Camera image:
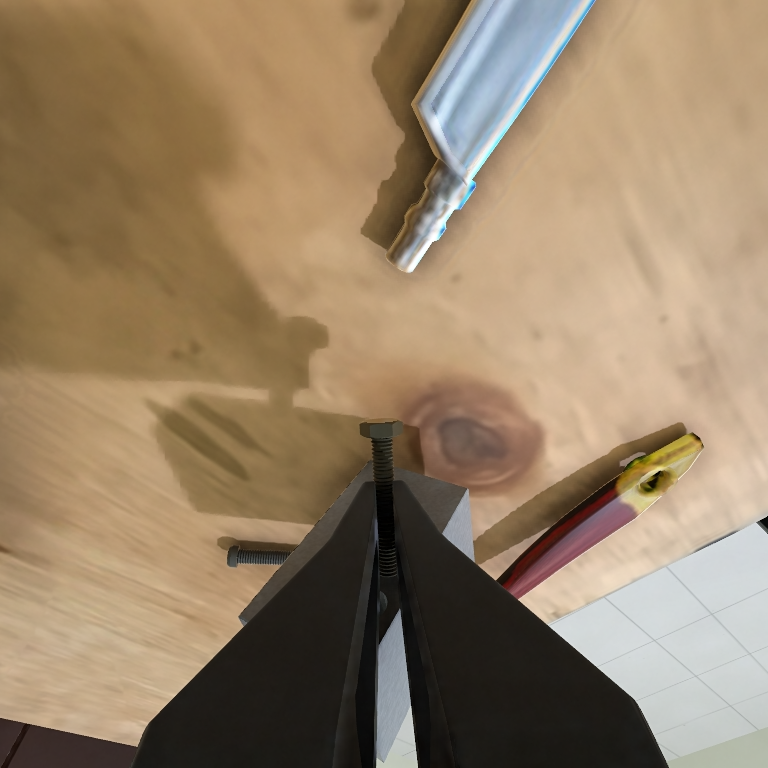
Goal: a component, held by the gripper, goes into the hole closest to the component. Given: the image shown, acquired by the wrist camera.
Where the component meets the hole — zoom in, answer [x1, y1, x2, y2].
[280, 460, 500, 680]
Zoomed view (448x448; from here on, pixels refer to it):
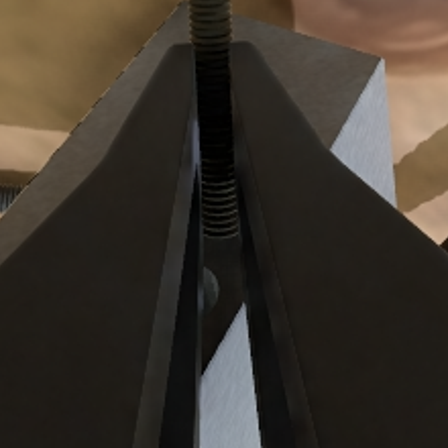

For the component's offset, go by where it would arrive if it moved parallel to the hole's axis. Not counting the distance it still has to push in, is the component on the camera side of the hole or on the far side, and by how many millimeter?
On the far side, 5.4 mm.

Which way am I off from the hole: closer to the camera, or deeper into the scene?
Deeper into the scene.

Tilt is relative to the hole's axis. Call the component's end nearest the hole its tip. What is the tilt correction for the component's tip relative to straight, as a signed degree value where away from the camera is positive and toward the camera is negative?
+27°

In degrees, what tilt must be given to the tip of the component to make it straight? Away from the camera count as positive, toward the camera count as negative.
+27°

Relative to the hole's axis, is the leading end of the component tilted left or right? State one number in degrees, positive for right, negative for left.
-12

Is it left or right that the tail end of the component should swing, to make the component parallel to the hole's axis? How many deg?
12 degrees left

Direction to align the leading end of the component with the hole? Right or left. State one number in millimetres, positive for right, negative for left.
-6.2

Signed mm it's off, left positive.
-6.2 mm

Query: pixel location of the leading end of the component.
(220, 229)

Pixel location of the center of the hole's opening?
(187, 293)

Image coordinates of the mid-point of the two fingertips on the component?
(213, 79)

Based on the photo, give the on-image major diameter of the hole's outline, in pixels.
65

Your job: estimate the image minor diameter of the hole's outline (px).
56

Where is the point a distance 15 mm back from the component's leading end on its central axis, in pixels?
(215, 117)

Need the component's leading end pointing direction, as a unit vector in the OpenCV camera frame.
[0.05, 1.00, 0.04]

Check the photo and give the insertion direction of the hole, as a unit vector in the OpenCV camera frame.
[0.16, 0.84, 0.52]

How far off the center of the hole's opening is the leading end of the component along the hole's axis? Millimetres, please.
2.6 mm

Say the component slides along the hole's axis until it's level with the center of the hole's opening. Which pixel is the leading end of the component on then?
(223, 241)
